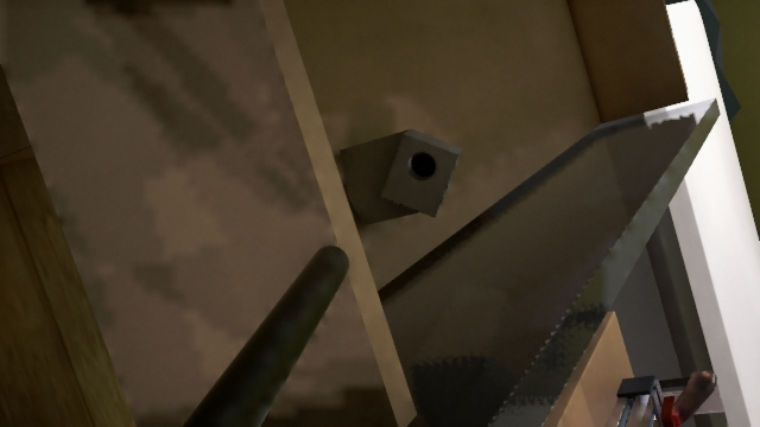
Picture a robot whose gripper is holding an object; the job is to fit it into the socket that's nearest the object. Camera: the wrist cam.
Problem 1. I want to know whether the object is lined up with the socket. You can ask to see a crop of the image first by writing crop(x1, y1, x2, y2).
crop(220, 100, 470, 350)
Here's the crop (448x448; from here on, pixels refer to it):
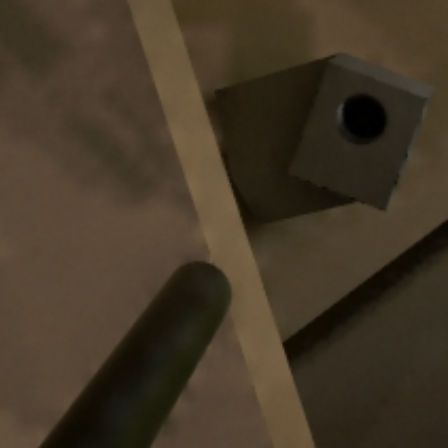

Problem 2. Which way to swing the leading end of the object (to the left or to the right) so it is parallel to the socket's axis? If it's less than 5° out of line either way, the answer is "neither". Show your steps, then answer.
Leading end at (199, 293)
30 mm back along its center line: (155, 358)
If it were straight, that would be at (143, 353)
The difference has a component of 11.7 px to the right
At about 7.76 px/mm, that's 11.7 / 7.76 = 1.5 mm
Its back end leans asin(1.5 / 30) = 3° that way, so its leading end points to the left
Answer: neither

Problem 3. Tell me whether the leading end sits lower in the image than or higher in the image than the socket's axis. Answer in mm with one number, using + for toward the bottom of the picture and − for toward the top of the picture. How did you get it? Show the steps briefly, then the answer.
Leading end at (199, 293), socket at (360, 119)
Gap along the axis ≈ 178.3 mm
Pushed straight in, it lands at (354, 128)
Its miss has a component of 9.5 px toward the bottom of the picture
Scale that way ≈ 3.7 px/mm
Offset = 9.5 / 3.7 = 2.6 mm
Answer: +2.6

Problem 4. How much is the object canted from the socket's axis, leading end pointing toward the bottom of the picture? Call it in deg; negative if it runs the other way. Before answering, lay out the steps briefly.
Leading end at (199, 293)
30 mm back along its center line: (155, 358)
If it were straight, that would be at (143, 353)
The difference has a component of 4.7 px toward the bottom of the picture
At about 7.7 px/mm, that's 4.7 / 7.7 = 0.6 mm
Its back end leans asin(0.6 / 30) = 1° that way, so its leading end points toward the top of the picture
Answer: -1

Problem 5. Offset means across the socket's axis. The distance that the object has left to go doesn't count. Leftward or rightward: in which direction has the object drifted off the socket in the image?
Leftward

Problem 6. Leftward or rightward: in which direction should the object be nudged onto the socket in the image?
Rightward
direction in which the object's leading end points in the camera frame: [0.12, -0.21, 0.97]
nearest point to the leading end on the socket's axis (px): (211, 277)
